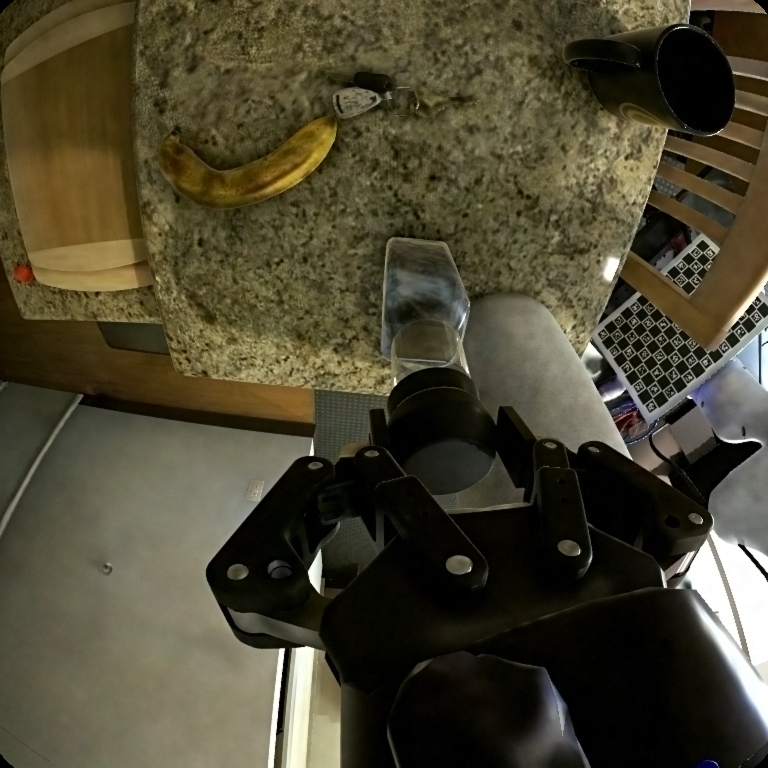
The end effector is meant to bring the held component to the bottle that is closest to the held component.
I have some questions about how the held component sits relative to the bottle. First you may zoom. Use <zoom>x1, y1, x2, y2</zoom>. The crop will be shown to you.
<zoom>350, 300, 570, 520</zoom>
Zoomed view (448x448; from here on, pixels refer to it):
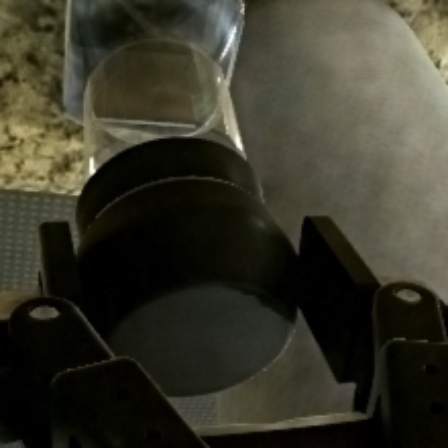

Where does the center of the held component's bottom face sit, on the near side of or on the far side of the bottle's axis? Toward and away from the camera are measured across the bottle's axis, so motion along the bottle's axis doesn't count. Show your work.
Leading end at [169, 211], bottle at [167, 188]
Gap along the axis ≈ 11.1 mm
Pushed straight on, it lands at [166, 182]
Its miss has a component of 6.0 px to the near side
Scale that way ≈ 2.79 px/mm
Offset = 6.0 / 2.79 = 2.2 mm
So: near side

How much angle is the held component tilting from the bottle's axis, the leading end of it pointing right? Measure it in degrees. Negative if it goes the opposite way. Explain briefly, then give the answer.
Leading end at [169, 211]
30 mm back along its center line: [188, 302]
If it were straight, that would be at [180, 305]
The difference has a component of 8.4 px right
At about 4.46 px/mm, that's 8.4 / 4.46 = 1.9 mm
Its rear end leans asin(1.9 / 30) = 4° that way, so its leading end points left
So: -4

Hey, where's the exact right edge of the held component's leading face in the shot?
[261, 196]

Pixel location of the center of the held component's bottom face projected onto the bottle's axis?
[170, 217]
